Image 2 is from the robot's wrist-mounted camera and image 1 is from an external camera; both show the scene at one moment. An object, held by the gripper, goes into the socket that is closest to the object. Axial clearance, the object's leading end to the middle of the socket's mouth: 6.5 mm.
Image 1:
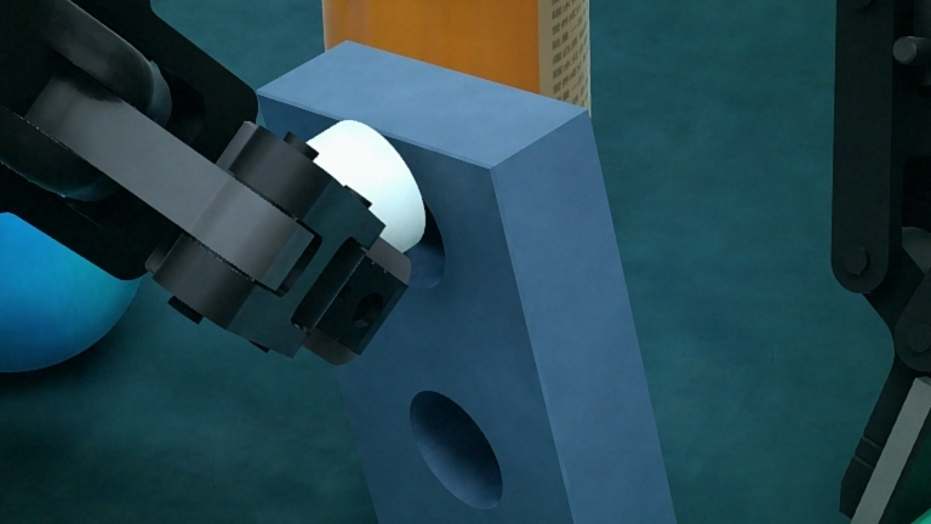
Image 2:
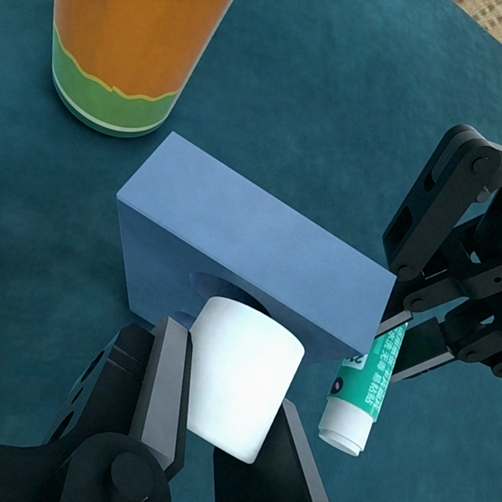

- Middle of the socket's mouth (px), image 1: [396, 224]
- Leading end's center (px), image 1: [376, 183]
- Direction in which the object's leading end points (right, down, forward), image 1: [0.72, -0.49, 0.49]
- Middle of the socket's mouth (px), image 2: [229, 301]
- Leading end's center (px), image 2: [255, 327]
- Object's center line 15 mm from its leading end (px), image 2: [222, 387]
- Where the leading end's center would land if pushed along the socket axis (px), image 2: [267, 303]
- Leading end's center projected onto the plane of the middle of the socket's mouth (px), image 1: [404, 167]
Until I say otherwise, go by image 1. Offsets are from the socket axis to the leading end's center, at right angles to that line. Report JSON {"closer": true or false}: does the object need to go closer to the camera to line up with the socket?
{"closer": false}
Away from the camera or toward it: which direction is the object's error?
Toward the camera.
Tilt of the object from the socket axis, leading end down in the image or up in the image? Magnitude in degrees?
Up, 1°
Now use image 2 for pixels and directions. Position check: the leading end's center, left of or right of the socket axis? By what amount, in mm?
Right, 8.7 mm
